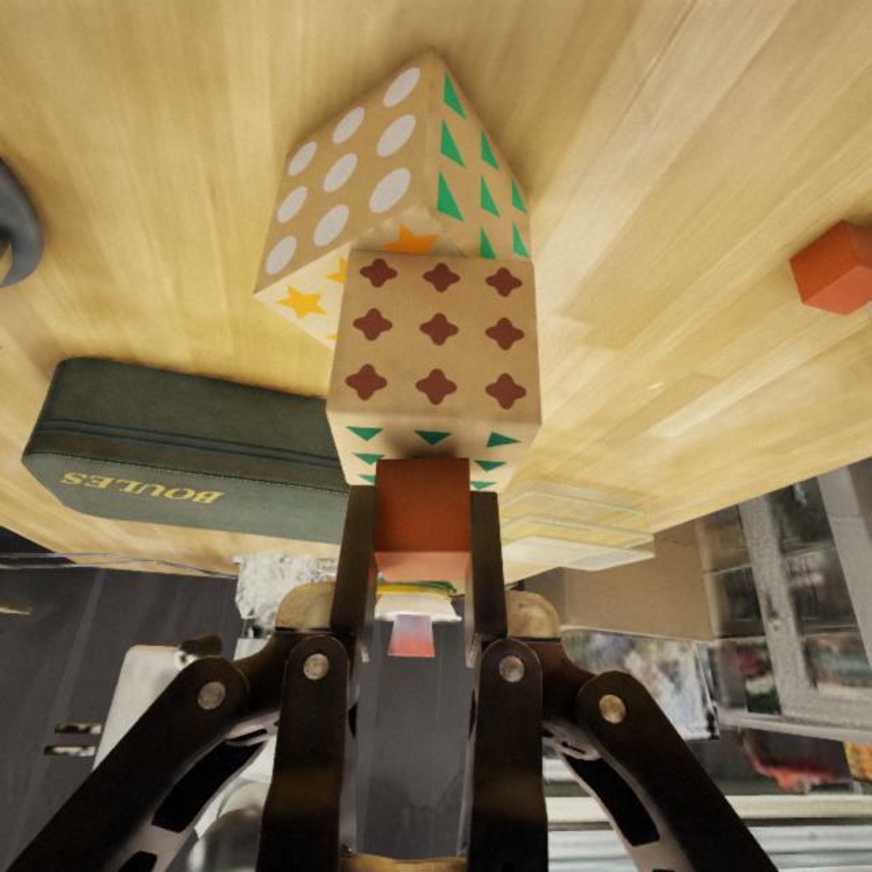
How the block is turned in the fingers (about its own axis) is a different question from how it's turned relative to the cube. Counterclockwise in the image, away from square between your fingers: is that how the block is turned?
Yes

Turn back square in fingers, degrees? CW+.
+6°

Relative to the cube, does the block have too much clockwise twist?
No.

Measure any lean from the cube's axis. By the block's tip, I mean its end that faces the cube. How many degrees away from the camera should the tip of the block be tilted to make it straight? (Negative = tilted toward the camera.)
-6°
